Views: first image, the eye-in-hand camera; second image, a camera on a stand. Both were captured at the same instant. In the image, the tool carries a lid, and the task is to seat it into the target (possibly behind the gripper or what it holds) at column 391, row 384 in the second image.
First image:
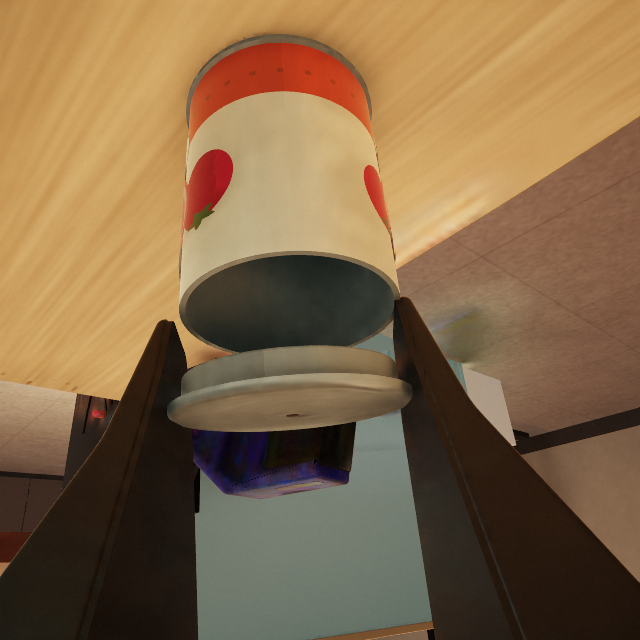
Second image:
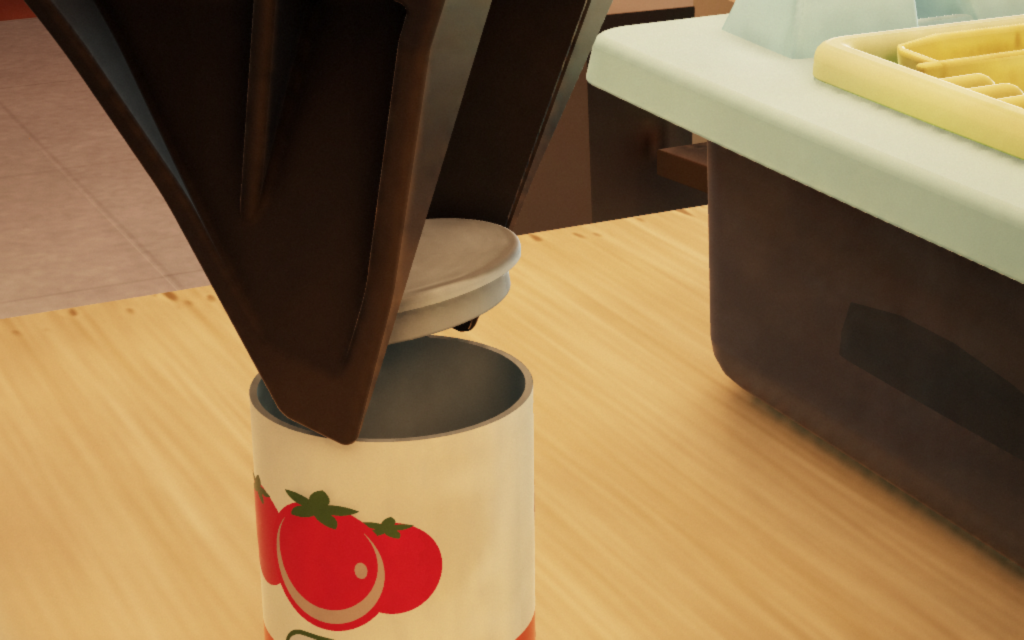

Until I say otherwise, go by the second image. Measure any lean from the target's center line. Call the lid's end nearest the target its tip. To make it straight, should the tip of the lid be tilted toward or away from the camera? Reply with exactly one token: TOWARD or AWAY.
AWAY

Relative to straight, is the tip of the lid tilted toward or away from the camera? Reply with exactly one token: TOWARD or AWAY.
TOWARD

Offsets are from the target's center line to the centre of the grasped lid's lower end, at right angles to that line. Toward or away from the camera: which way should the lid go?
Toward the camera

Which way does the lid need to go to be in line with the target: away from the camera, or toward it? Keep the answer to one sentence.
It needs to go toward the camera.

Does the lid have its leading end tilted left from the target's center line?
No

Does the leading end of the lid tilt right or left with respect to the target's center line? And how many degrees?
Right, 8°

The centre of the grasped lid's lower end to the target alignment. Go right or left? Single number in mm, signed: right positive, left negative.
+1

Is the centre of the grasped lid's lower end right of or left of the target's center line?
Left

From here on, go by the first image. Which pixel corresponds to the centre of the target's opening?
(291, 314)

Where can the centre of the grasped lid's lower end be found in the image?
(290, 376)

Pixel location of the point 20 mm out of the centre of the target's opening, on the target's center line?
(297, 409)

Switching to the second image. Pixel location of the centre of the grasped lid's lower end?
(379, 305)

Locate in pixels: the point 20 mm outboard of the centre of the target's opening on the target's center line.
(387, 263)

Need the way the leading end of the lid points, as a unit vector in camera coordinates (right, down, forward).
[0.15, 0.94, 0.31]

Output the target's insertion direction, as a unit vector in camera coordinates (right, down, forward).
[0.01, 0.94, 0.35]

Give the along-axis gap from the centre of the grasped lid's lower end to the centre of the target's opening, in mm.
13 mm

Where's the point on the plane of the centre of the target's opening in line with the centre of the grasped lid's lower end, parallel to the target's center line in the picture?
(382, 380)

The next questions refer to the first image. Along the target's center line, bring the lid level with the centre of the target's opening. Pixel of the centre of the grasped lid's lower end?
(287, 319)

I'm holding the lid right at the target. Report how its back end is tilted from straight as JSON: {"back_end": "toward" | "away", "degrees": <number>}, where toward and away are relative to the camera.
{"back_end": "away", "degrees": 8}

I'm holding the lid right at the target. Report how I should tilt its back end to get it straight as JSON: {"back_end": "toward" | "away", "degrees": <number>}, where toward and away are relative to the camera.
{"back_end": "toward", "degrees": 8}

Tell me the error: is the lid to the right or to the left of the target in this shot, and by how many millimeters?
To the left, 1 millimeter

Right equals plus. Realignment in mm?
1 mm
